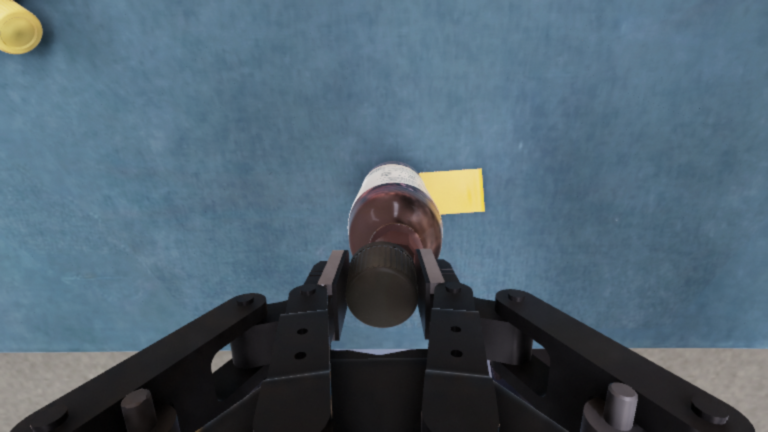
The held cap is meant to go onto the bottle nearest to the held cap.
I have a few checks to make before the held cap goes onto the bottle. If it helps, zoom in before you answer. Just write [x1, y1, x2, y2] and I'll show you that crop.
[310, 190, 460, 340]
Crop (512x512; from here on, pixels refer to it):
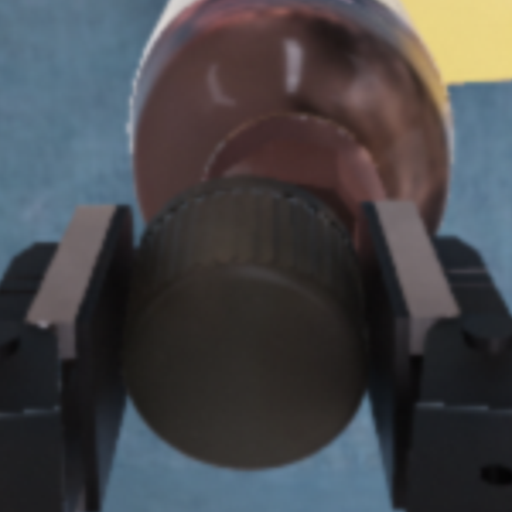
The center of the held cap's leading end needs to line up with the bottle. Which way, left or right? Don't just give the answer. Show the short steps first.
Leading end at (247, 278), bottle at (293, 250)
Gap along the axis ≈ 19.2 mm
Pushed straight on, it lands at (249, 225)
Its miss has a component of 43.9 px left
Scale that way ≈ 6.86 px/mm
Offset = 43.9 / 6.86 = 6.4 mm
Final answer: right
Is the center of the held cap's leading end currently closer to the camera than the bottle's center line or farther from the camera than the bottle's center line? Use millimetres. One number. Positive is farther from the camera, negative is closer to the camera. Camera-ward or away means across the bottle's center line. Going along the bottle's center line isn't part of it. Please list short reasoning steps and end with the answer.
Leading end at (247, 278), bottle at (293, 250)
Gap along the axis ≈ 19.2 mm
Pushed straight on, it lands at (249, 225)
Its miss has a component of 25.3 px closer to the camera
Scale that way ≈ 6.44 px/mm
Offset = 25.3 / 6.44 = 3.9 mm
Final answer: -3.9
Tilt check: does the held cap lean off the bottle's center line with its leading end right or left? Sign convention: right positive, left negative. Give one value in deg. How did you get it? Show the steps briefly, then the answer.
Leading end at (247, 278)
10 mm back along its center line: (246, 325)
If it were straight, that would be at (246, 311)
The difference has a component of 0.2 px right
At about 8.21 px/mm, that's 0.2 / 8.21 = 0.0 mm
Its tail end leans asin(0.0 / 10) = 0° that way
Final answer: 0
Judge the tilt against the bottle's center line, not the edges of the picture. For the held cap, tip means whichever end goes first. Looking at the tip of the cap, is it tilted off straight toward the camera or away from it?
Toward
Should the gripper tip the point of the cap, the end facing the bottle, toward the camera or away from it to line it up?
Away from it
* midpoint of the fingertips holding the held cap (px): (246, 292)
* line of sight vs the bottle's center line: 22°
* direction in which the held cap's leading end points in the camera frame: [0.01, -0.42, 0.91]
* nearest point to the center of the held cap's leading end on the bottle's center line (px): (296, 306)
